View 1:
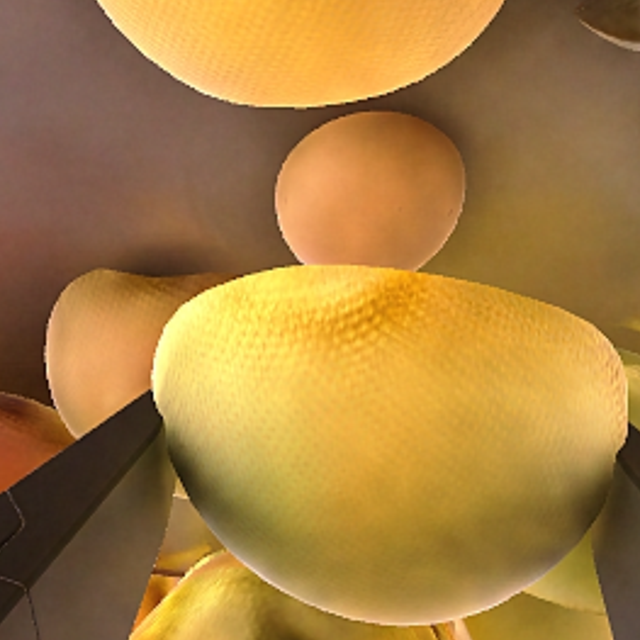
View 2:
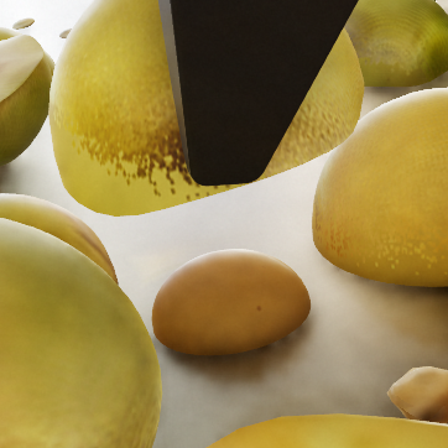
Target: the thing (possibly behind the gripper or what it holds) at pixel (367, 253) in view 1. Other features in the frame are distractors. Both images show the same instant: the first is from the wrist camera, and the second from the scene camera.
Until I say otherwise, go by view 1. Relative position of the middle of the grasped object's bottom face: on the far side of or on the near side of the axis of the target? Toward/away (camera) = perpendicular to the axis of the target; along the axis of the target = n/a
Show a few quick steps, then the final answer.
View 1: leading end at (384, 391), target at (367, 253)
View 2: leading end at (207, 132), target at (218, 261)
Let g be the gap along the axis, d the offset away from view 1's camera, and s the offset to the right in view 1
s ≈ 3.2 mm
In view 1 it looks 18.8 mm out along the axis: 0.73 g + 0.69 d - 0.01 s = 18.8
In view 2 it looks 3.2 mm across the axis (right is positive): -0.98 d + 0.19 s = 3.2
Solving: g = 28.3 mm, d = -2.6 mm
=> near side
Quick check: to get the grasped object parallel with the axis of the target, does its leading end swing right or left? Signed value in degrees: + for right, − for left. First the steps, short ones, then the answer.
Leading end at (384, 391)
30 mm back along its center line: (376, 597)
If it were straight, that would be at (379, 590)
The difference has a component of 2.7 px left
At about 8.18 px/mm, that's 2.7 / 8.18 = 0.3 mm
Its back end leans asin(0.3 / 30) = 1° that way, so its leading end points right
=> -1
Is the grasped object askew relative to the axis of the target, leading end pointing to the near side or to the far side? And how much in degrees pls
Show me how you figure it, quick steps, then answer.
If it were straight, the grasped object would be seen about 54° from end-on
It's seen about 58° from end-on
Its back end leans 58 - 54 = 4° to the far side, so its leading end points to the near side
=> 4° to the near side
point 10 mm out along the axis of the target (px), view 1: (365, 302)
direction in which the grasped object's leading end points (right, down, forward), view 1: [0.07, -0.83, 0.55]
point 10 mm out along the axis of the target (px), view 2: (209, 218)
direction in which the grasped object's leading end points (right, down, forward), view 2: [0.27, 0.79, 0.55]
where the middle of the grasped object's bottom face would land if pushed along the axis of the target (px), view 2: (234, 263)
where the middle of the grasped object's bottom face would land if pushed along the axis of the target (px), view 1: (388, 242)
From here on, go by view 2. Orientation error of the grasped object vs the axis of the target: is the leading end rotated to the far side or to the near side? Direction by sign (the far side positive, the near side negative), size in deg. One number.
0
